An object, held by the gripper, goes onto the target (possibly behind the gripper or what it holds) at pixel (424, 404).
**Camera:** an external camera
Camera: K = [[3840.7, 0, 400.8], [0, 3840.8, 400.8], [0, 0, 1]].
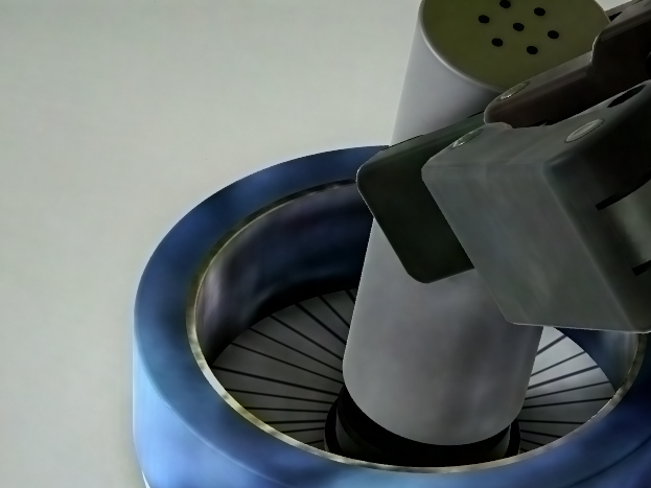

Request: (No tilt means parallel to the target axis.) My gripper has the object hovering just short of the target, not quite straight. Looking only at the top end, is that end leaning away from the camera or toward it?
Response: Toward the camera.
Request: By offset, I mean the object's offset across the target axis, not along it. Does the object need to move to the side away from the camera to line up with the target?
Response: No
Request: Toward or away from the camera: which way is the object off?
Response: Away from the camera
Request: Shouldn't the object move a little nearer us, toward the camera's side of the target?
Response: Yes
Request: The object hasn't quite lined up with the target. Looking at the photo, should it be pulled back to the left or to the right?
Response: It should be pulled back to the left.
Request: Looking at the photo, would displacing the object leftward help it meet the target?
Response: Yes
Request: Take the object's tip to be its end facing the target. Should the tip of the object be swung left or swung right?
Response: It should be swung right.
